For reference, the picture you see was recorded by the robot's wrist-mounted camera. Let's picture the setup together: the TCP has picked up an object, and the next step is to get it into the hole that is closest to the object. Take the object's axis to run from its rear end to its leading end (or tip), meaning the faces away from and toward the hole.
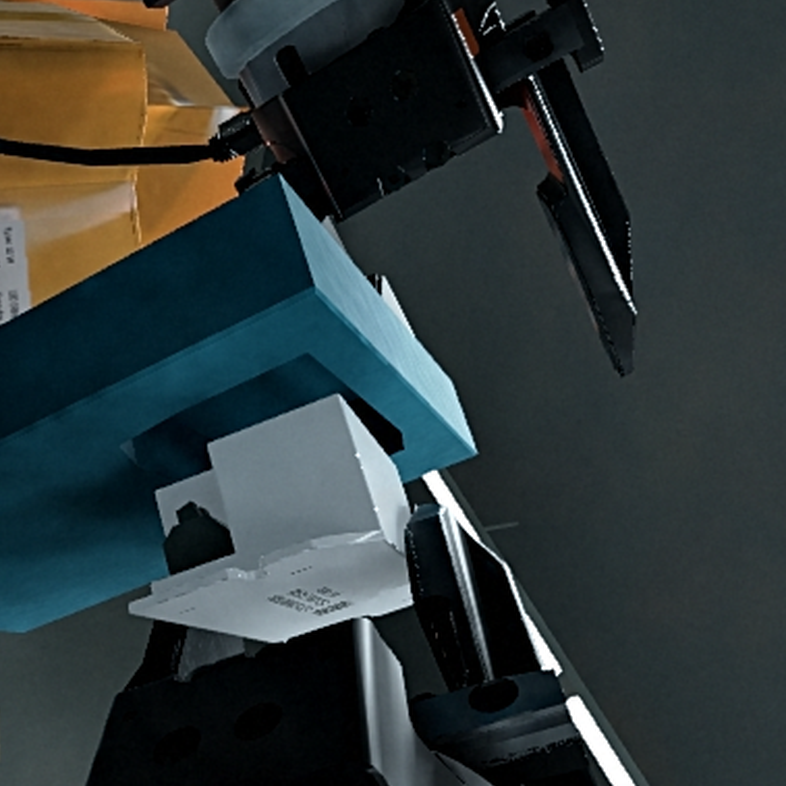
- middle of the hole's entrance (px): (276, 448)
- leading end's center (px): (282, 476)
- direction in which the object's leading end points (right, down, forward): [-0.26, -0.92, 0.30]
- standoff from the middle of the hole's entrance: 4 mm
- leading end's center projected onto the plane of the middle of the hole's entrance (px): (277, 459)
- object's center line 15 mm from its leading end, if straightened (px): (303, 547)
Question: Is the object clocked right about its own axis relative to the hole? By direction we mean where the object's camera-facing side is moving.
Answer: yes
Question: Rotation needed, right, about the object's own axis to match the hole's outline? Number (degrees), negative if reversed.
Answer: -6.4
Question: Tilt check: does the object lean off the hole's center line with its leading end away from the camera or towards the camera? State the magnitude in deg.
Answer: towards, 0.9 degrees
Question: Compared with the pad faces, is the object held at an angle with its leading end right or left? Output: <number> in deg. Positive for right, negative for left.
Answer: -0.3
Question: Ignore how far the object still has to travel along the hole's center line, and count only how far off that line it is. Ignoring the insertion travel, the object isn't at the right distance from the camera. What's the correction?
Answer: Bring it closer to the camera.
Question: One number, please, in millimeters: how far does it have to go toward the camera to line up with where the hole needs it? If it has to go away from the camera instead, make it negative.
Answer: +6 mm
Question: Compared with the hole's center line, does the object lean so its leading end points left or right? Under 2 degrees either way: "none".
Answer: none
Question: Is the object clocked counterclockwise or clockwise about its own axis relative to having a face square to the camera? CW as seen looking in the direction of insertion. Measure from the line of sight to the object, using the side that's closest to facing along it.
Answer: counterclockwise
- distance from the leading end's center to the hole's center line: 6 mm
